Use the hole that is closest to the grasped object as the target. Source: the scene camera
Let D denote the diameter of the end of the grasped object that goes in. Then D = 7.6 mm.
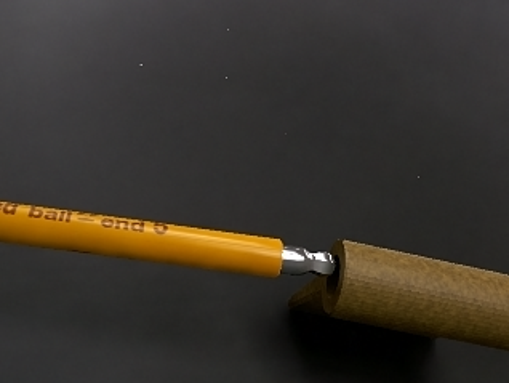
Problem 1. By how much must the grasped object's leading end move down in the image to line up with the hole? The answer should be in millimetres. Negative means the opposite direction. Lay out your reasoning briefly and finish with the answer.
Leading end at (332, 265), hole at (333, 276)
Gap along the axis ≈ 1.0 mm
Pushed straight in, it lands at (337, 266)
Its miss has a component of 10.1 px up in the image
Scale that way ≈ 5.0 px/mm
Offset = 10.1 / 5.0 = 2.0 mm
Final answer: 2.0
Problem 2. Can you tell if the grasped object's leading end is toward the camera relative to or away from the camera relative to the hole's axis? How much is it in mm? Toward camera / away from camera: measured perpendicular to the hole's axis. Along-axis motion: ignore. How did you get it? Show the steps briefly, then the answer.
Leading end at (332, 265), hole at (333, 276)
Gap along the axis ≈ 1.0 mm
Pushed straight in, it lands at (337, 266)
Its miss has a component of 3.1 px toward the camera
Scale that way ≈ 1.39 px/mm
Offset = 3.1 / 1.39 = 2.2 mm
Final answer: 2.2 mm toward
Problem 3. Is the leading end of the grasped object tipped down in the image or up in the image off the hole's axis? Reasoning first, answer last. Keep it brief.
Leading end at (332, 265)
50 mm back along its center line: (85, 233)
If it were straight, that would be at (89, 214)
The difference has a component of 19.3 px down in the image
At about 5.2 px/mm, that's 19.3 / 5.2 = 3.7 mm
Its back end leans asin(3.7 / 50) = 4° that way, so its leading end points up in the image
Final answer: Up
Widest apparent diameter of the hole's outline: 43 px
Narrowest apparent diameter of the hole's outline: 12 px
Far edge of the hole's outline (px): (327, 274)
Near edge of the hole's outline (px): (339, 277)
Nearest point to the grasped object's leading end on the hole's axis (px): (328, 275)
